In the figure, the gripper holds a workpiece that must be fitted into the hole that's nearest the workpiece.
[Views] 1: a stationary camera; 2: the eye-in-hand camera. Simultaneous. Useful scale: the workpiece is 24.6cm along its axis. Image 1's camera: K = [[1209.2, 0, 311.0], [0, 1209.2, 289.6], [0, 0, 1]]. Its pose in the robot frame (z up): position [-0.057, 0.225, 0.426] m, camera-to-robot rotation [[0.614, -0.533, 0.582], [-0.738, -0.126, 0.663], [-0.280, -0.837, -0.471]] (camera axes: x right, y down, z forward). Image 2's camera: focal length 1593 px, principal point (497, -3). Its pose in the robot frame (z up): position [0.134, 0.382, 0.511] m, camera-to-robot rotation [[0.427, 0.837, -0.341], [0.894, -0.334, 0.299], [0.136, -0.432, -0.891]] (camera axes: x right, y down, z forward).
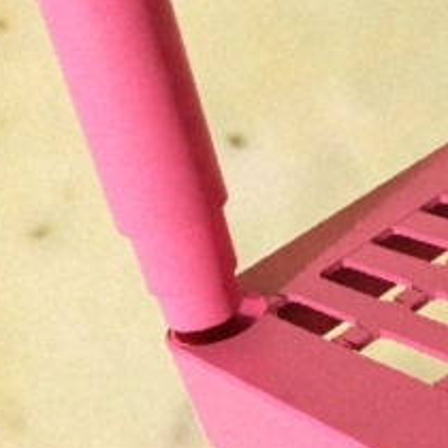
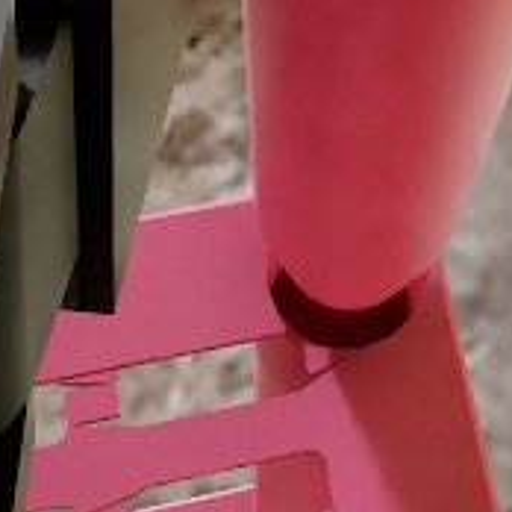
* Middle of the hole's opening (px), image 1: (220, 318)
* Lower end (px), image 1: (203, 309)
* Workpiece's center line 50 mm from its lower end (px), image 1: (135, 97)
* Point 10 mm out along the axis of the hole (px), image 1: (205, 280)
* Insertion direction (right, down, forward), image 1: [0.28, 0.84, 0.47]
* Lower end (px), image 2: (350, 243)
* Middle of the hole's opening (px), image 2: (346, 270)
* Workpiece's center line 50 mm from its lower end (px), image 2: (368, 127)
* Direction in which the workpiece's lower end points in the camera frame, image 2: [-0.12, 0.39, 0.91]
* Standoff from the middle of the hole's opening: 3.7 mm
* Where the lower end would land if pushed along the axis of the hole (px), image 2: (349, 251)
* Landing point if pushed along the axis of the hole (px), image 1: (208, 323)
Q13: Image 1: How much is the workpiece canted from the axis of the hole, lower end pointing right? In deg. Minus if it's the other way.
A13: -3
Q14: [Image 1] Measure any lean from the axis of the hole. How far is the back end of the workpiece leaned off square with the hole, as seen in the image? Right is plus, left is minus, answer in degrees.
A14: 3°
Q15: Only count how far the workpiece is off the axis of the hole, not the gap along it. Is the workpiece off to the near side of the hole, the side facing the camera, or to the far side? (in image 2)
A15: far
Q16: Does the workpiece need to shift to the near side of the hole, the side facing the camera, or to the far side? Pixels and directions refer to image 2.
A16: near
